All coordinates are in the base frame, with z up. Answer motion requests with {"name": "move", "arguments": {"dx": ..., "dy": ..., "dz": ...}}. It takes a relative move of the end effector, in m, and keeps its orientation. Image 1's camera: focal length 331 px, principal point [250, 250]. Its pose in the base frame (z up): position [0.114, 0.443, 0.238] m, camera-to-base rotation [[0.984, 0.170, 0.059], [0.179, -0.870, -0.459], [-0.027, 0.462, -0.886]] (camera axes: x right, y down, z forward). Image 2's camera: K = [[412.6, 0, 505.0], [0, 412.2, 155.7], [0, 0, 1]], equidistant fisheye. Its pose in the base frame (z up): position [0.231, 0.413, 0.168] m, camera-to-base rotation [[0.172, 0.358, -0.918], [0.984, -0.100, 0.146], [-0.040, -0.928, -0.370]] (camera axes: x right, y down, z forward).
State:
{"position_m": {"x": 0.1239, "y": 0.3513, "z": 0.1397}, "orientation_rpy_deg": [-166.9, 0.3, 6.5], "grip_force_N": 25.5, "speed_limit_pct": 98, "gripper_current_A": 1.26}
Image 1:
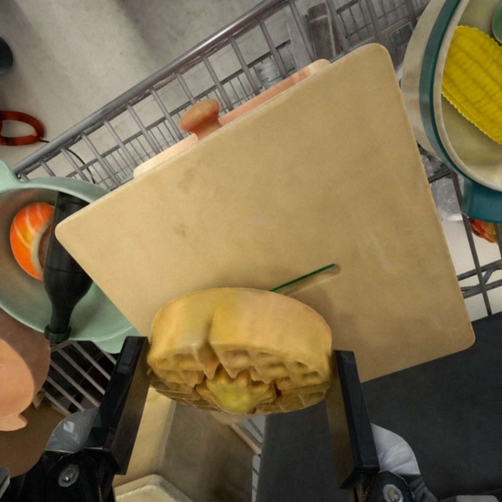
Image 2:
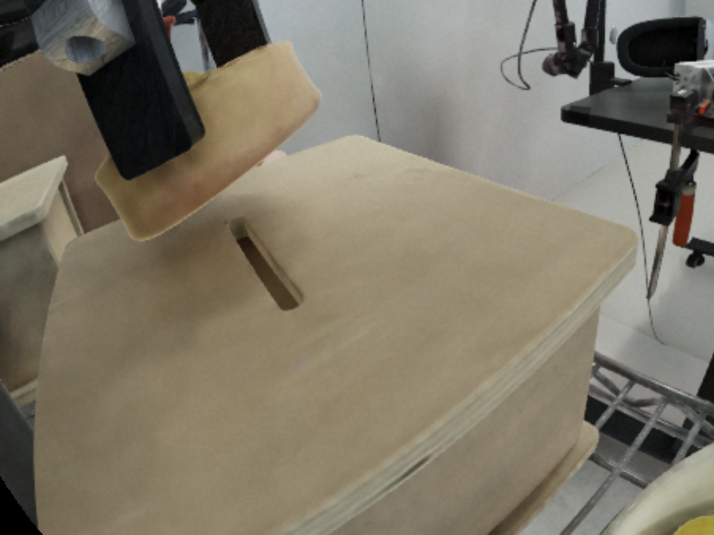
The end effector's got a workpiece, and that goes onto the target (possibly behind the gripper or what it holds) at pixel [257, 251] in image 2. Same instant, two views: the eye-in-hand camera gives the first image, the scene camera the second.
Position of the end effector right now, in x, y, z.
{"x": 0.1239, "y": 0.3513, "z": 0.1397}
